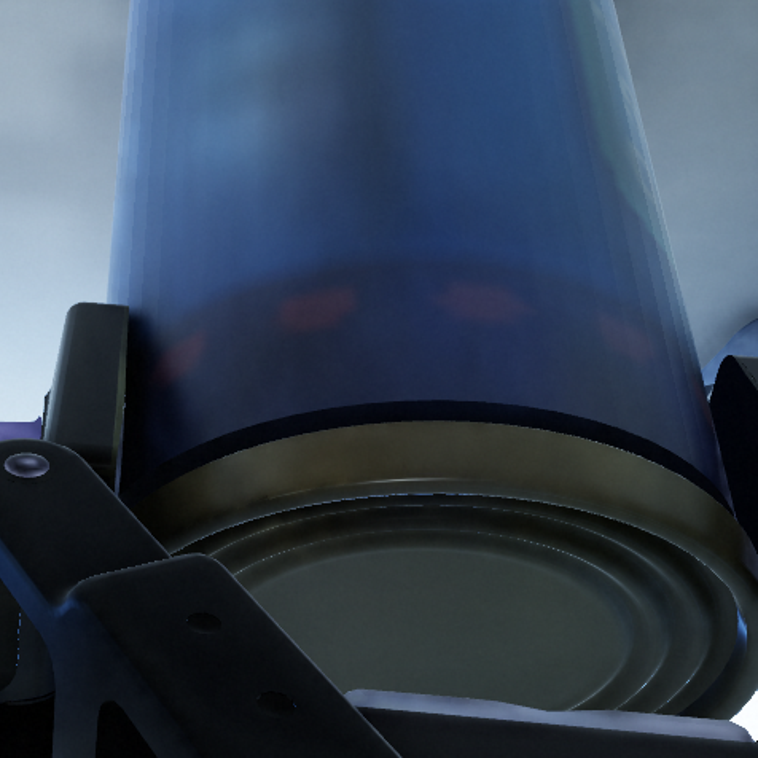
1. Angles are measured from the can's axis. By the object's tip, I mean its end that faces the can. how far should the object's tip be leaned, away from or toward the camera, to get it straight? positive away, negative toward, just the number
-4°
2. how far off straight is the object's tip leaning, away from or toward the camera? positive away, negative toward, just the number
+4°
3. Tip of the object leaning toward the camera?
No
